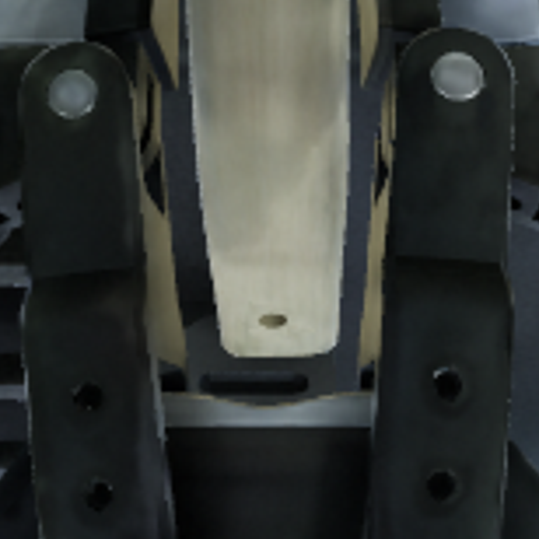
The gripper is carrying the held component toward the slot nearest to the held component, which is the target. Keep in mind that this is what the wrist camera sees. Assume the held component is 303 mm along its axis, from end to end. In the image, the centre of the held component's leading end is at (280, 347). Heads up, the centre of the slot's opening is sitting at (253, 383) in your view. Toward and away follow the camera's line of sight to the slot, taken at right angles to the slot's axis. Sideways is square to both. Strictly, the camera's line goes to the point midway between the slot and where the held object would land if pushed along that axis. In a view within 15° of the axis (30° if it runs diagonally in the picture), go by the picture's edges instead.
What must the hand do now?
Tilt the held component's rear end 13° to the right and 3° nearer to the camera, pivoting on its leading end. Shift the held component 0.14 cm to the left and 0.65 cm nearer to the camera. Then slide it straight in.
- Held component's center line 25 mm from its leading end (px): (277, 294)
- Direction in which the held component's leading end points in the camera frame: [0.00, 0.65, 0.76]

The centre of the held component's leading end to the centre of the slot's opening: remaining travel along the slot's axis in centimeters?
Unclear at this size: probably 0.00 to 1.70 cm. A closer look would settle it.
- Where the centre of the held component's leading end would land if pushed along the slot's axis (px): (270, 364)
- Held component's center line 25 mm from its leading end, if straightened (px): (299, 311)
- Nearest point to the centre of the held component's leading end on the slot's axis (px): (262, 367)
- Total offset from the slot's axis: 0.67 cm
